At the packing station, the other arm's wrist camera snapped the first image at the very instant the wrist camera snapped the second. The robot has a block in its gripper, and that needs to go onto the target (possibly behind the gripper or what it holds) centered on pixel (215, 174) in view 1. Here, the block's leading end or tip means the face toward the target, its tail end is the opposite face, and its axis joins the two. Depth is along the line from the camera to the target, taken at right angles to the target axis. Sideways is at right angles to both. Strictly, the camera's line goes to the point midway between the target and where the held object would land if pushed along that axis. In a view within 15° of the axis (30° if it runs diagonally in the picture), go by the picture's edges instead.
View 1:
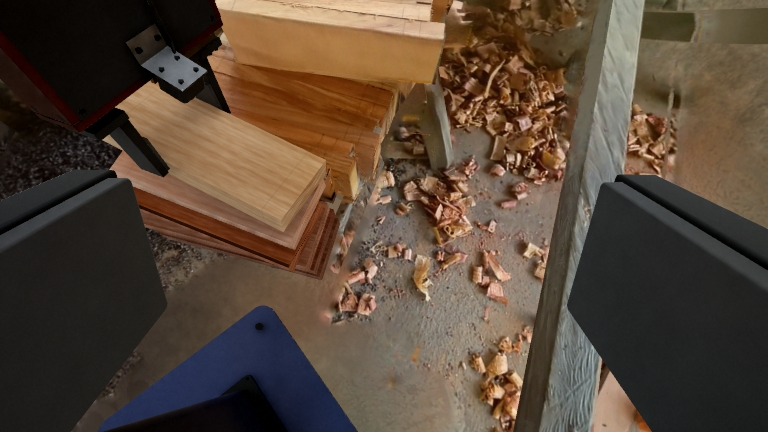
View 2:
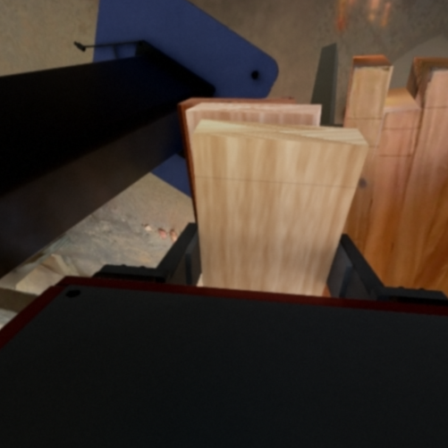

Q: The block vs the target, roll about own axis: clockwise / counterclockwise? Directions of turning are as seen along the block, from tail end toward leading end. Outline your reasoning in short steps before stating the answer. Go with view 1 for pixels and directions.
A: Across its leading end, its midline runs from [188, 184] to [239, 132]
Matched to the target, that would run from [191, 185] to [236, 131]
So it's rolled about 5° clockwise
Answer: clockwise

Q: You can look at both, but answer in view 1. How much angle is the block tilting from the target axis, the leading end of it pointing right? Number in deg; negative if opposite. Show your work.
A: Leading end at [215, 157]
20 mm back along its center line: [210, 143]
If it were straight, that would be at [206, 146]
The difference has a component of 5.1 px right
At about 1.13 px/mm, that's 5.1 / 1.13 = 4.5 mm
Its tail end leans asin(4.5 / 20) = 13° that way, so its leading end points left
Answer: -13

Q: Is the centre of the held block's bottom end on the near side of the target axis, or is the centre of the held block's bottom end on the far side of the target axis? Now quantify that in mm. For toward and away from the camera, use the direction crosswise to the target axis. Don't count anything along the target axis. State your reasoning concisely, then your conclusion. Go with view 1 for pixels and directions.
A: View 1: leading end at [215, 157], target at [215, 174]
View 2: leading end at [261, 272], target at [251, 256]
Let g be the gap along the axis, d the offset away from view 1's camera, and s the offset to the right in view 1
s ≈ 11.0 mm
In view 1 it looks 12.5 mm out along the axis: 0.56 g + 0.83 d - 0.02 s = 12.5
In view 2 it looks 6.9 mm out along the axis: 0.66 g - 0.75 d + 0.06 s = 6.9
Solving: g = 15.2 mm, d = 5.1 mm
Answer: far side, 5.1 mm

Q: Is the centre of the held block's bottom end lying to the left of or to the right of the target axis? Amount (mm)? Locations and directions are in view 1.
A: right, 11.0 mm

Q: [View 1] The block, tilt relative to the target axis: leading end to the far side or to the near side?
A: near side
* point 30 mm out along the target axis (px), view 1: [201, 160]
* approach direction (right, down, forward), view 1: [-0.02, 0.33, 0.94]
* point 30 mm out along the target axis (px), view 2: [238, 283]
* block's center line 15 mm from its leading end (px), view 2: [261, 288]
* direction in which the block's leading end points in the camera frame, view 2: [0.08, -0.64, 0.77]
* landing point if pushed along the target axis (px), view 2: [267, 258]
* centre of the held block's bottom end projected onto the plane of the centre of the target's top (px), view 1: [221, 164]

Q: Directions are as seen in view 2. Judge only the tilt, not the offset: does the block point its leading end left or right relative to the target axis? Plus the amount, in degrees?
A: left, 13°

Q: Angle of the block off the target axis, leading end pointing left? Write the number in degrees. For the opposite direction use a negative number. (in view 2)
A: 13
